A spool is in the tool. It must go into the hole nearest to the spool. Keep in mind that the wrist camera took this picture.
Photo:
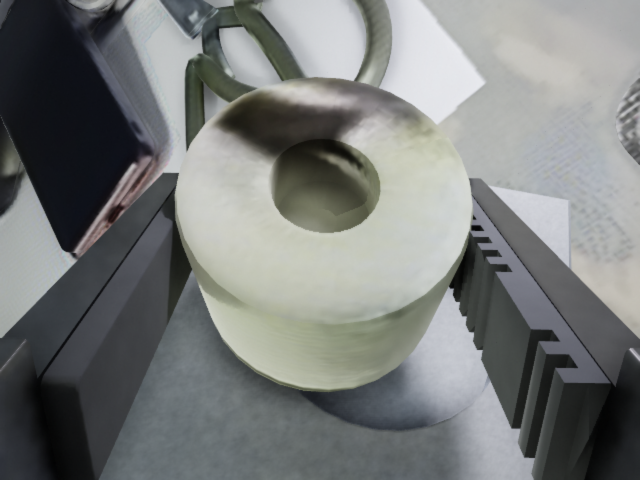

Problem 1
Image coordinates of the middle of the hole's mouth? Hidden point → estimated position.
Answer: [383, 307]
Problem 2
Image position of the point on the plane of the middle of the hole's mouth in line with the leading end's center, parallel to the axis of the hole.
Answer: [321, 296]
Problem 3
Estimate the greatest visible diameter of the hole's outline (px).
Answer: 245 px
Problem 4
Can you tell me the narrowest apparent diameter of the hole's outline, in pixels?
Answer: 214 px
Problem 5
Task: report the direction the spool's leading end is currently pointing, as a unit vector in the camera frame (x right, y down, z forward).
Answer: [-0.02, 0.50, 0.86]
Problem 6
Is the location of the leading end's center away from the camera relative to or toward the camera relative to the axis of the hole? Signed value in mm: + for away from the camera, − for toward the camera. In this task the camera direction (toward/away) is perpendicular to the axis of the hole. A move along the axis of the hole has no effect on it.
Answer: 1
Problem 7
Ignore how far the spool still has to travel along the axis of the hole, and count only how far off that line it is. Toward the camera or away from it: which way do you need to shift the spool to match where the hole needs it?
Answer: Toward
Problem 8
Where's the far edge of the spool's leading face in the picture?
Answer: [335, 185]
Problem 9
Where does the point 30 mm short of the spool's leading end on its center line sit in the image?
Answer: [325, 183]
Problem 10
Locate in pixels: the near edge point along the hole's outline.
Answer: [373, 429]
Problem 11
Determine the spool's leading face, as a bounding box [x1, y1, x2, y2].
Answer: [208, 185, 434, 393]
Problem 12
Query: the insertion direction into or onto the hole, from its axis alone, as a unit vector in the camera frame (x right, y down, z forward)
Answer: [-0.01, 0.57, 0.82]
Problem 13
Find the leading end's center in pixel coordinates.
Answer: [321, 279]
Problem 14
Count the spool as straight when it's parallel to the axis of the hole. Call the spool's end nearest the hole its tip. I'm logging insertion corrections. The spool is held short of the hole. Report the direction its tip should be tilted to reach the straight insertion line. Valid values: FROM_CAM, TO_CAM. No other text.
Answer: TO_CAM
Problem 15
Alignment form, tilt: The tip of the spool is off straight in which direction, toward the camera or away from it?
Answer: The tip is off straight by 4.8° away from the camera.
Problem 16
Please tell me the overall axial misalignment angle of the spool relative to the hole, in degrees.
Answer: 4.8 deg
